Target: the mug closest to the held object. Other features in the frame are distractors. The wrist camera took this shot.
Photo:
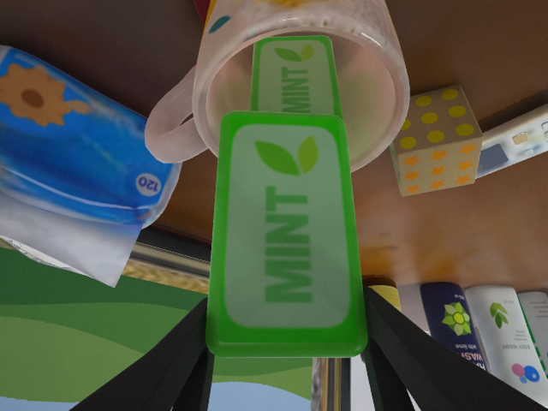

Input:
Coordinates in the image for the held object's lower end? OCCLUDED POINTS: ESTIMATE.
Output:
(281, 126)
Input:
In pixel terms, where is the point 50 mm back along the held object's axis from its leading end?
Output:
(283, 245)
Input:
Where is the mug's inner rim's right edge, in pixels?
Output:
(396, 119)
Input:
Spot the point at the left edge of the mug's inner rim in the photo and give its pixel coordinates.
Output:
(205, 128)
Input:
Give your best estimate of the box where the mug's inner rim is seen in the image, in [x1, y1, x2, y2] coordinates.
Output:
[202, 32, 398, 181]
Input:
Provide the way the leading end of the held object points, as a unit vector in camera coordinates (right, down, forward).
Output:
[0.00, -0.92, 0.40]
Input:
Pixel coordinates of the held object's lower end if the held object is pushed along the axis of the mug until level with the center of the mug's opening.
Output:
(281, 109)
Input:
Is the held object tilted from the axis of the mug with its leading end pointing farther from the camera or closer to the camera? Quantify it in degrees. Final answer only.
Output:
Closer, 10°
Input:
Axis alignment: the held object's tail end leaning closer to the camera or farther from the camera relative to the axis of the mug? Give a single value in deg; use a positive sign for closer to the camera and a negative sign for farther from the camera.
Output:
-10
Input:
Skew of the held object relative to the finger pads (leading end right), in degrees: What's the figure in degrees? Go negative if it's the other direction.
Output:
1
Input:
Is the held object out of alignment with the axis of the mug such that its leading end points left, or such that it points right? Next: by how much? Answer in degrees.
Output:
0°
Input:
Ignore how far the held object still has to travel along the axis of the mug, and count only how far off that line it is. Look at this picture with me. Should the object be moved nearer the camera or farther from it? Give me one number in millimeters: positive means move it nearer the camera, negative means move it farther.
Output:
-8.7 mm
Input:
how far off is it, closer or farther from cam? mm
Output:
closer, 8.7 mm
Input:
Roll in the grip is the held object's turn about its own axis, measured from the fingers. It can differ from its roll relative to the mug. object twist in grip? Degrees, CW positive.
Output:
+6°
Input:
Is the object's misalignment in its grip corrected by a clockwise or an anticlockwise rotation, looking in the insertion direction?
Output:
Anticlockwise
